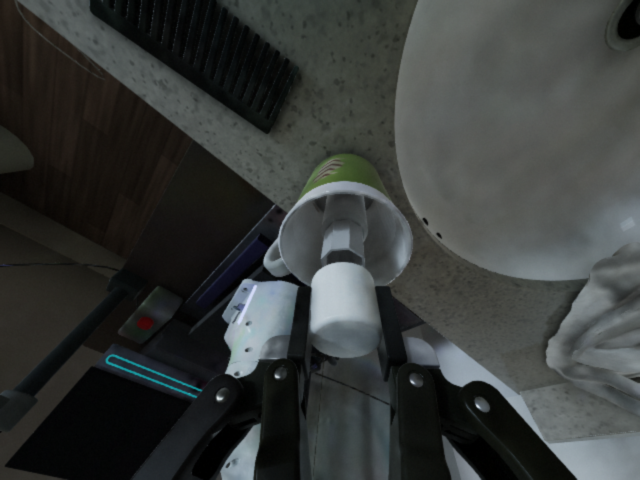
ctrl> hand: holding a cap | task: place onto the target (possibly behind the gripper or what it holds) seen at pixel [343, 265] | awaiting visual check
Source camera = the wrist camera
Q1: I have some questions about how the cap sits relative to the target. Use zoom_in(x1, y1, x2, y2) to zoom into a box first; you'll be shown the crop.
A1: zoom_in(260, 190, 410, 340)
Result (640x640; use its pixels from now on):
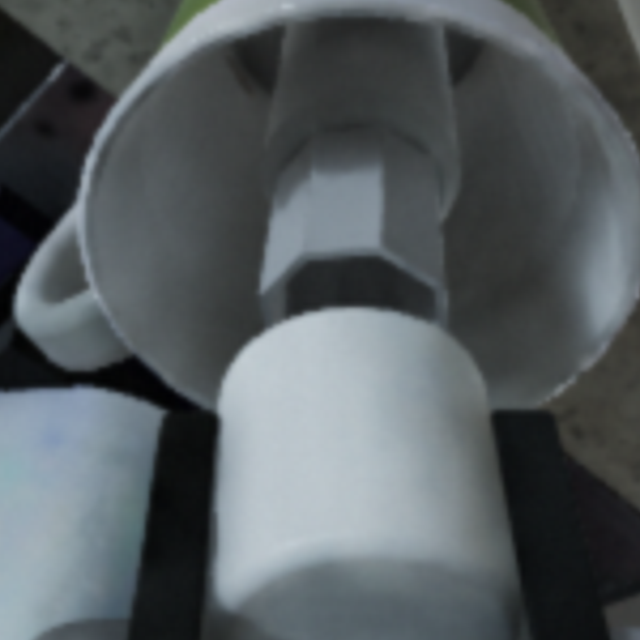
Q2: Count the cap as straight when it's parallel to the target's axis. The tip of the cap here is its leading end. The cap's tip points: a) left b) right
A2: a
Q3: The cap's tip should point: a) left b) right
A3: b
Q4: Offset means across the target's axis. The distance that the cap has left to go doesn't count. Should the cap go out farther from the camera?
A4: Yes
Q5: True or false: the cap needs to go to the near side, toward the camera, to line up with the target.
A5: False
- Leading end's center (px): (350, 397)
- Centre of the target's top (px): (354, 320)
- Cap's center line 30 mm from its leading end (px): (362, 606)
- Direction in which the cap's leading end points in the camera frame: [0.04, -0.59, 0.80]
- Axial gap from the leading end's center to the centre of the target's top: 17.8 mm
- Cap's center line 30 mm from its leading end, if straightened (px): (342, 606)
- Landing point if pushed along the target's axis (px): (354, 306)
